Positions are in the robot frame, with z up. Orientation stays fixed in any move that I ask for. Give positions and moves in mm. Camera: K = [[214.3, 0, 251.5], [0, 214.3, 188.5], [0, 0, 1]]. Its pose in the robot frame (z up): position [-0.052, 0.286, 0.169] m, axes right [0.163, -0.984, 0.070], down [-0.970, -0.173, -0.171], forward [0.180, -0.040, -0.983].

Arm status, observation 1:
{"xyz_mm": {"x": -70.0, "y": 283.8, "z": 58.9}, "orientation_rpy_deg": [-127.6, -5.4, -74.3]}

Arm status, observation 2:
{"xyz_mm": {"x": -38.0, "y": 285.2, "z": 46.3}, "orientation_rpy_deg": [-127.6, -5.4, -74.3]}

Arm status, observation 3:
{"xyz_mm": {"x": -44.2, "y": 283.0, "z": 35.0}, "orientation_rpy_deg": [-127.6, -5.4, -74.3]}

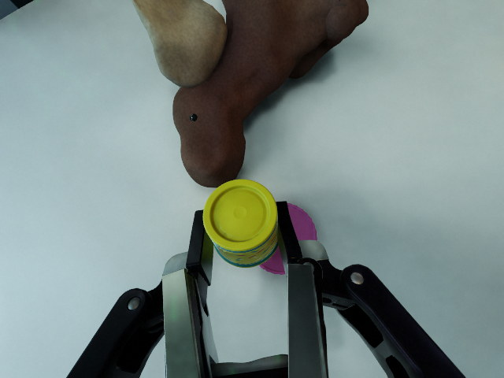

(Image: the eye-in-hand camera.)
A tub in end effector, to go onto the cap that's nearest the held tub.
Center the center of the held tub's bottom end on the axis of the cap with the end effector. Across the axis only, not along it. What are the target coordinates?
{"x": -43.8, "y": 255.9, "z": 35.0}
